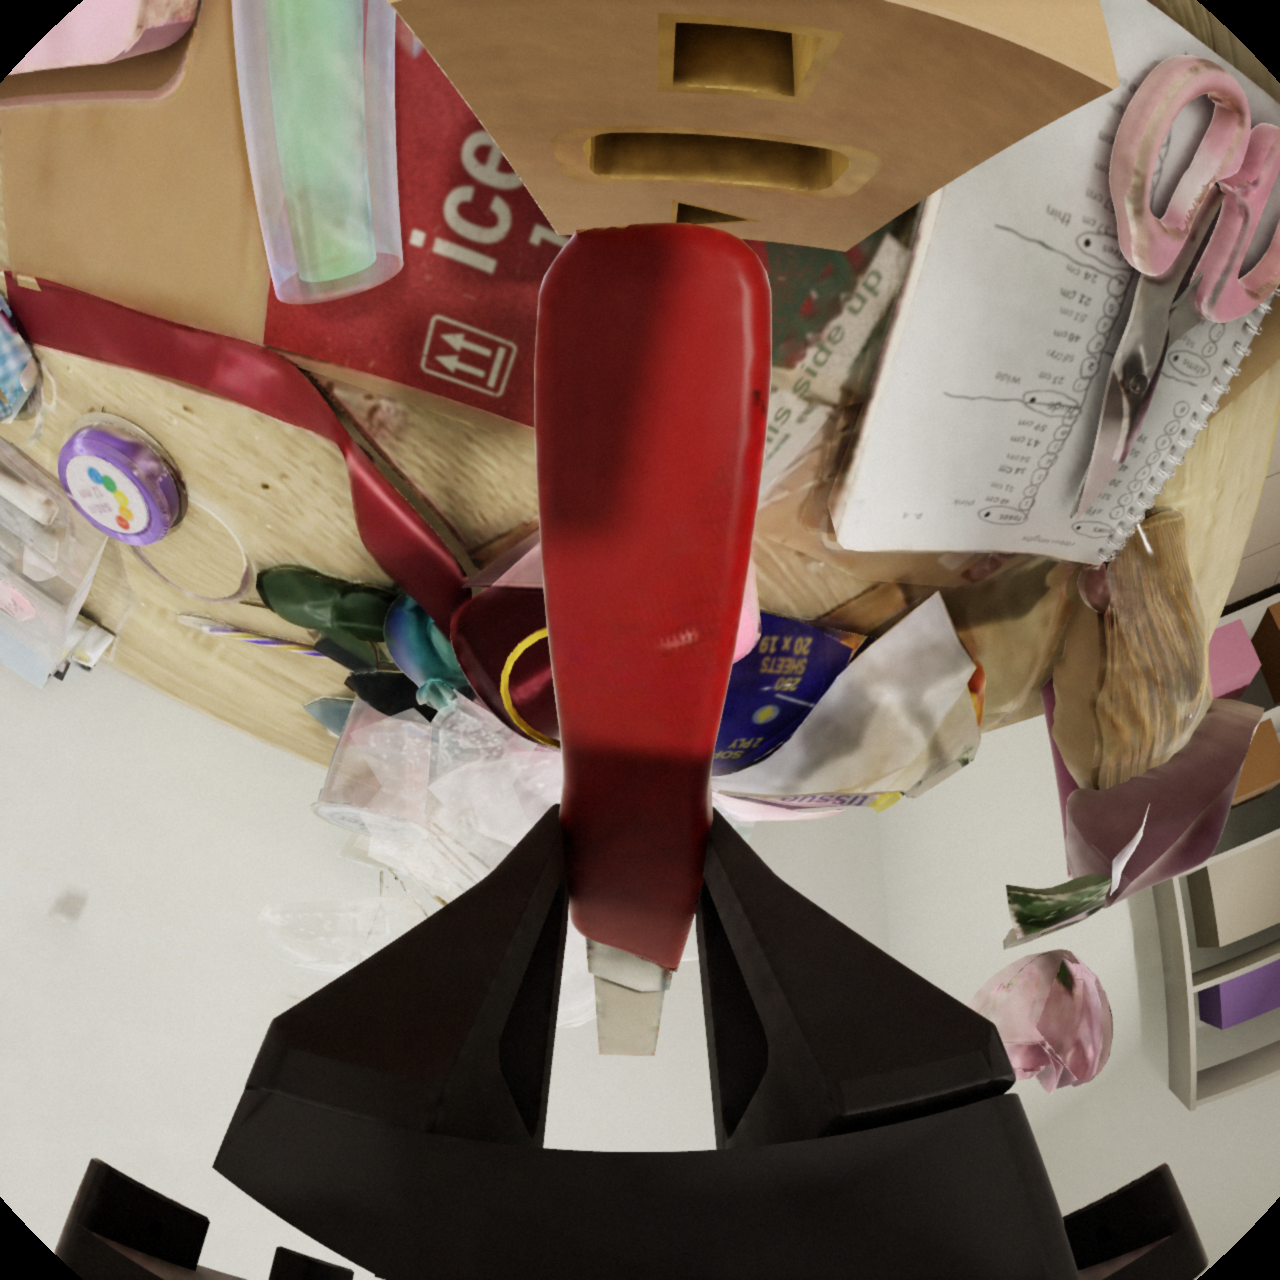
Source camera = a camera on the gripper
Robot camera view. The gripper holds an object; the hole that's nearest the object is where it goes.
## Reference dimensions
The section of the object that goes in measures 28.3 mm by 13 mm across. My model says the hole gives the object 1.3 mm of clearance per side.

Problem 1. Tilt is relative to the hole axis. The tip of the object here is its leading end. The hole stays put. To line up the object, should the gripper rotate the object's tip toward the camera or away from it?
Rotate the tip 5° away from the camera.
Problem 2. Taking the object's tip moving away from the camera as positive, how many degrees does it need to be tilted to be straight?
5°
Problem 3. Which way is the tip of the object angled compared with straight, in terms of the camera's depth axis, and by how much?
Toward the camera, 5°
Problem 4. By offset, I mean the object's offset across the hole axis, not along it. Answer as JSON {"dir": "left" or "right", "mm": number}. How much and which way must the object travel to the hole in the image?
{"dir": "right", "mm": 6.7}
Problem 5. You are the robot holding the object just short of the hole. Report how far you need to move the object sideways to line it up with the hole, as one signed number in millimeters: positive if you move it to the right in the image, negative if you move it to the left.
+6.7 mm
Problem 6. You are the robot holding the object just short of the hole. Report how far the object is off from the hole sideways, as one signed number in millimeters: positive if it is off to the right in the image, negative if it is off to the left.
-6.7 mm
